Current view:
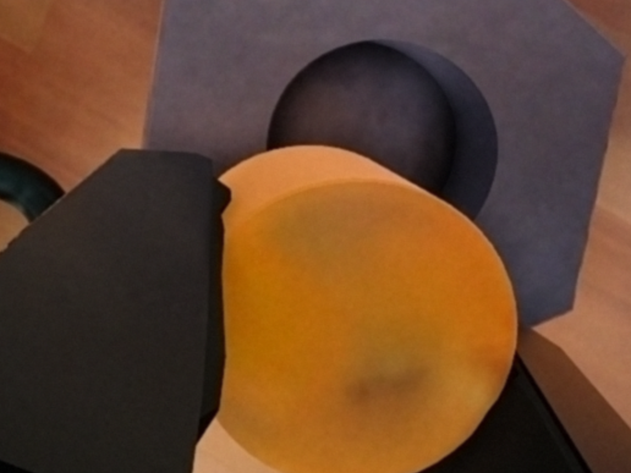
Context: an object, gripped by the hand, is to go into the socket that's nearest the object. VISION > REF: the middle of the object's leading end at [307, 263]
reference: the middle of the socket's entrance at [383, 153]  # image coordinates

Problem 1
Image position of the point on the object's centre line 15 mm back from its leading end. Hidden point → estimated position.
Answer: [335, 303]

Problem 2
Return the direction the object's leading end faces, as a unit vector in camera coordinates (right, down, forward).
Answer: [-0.13, -0.18, 0.98]

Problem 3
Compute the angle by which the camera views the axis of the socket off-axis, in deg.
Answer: 16

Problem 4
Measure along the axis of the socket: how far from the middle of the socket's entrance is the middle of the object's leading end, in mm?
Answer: 11 mm

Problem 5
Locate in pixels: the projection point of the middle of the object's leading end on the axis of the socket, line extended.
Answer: [409, 164]

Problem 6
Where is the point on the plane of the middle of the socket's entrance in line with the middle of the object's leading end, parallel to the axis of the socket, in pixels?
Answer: [291, 242]

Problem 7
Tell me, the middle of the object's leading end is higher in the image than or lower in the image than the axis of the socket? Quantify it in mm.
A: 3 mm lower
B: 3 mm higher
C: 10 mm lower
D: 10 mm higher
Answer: C

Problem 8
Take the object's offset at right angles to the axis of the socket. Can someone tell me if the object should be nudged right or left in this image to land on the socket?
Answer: It should be nudged right.

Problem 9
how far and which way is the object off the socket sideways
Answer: 11 mm left
